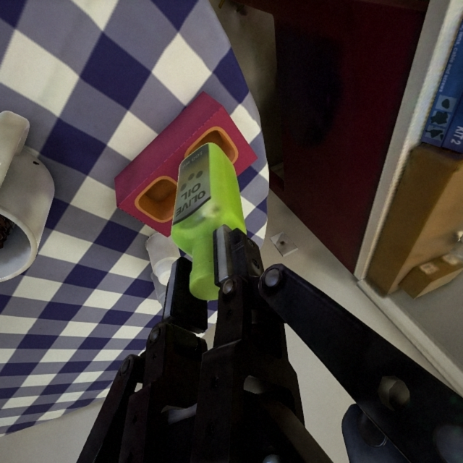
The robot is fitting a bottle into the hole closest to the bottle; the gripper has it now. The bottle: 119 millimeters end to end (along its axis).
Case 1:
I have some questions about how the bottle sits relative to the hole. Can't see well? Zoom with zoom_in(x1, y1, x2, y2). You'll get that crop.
zoom_in(110, 50, 390, 330)
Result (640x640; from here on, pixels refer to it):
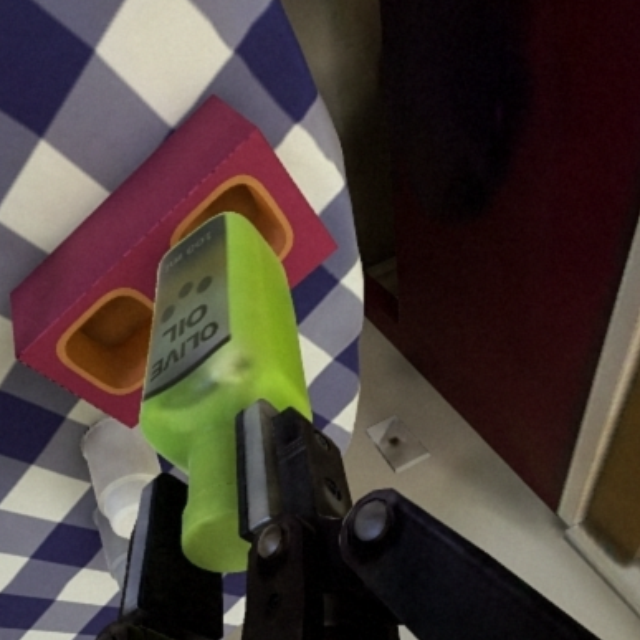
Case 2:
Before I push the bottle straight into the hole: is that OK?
Not yet. Tilt the bottle's back end 15.2 degrees right, pivoting on its leading end. Move the bottle 14.9 mm right and 4.9 mm down in the image. Then slide it straight in.
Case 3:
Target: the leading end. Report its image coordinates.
(223, 272)
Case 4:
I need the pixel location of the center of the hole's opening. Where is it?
(234, 242)
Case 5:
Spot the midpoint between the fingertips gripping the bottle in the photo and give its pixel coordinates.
(230, 460)
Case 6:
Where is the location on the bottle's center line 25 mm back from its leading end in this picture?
(226, 308)
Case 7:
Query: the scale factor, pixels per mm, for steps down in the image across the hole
2.2
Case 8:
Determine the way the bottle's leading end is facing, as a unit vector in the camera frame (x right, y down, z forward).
[-0.12, -0.68, 0.72]
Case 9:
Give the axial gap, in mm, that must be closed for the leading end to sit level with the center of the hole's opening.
32.0 mm
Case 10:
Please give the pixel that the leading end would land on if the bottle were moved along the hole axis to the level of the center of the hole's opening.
(199, 237)
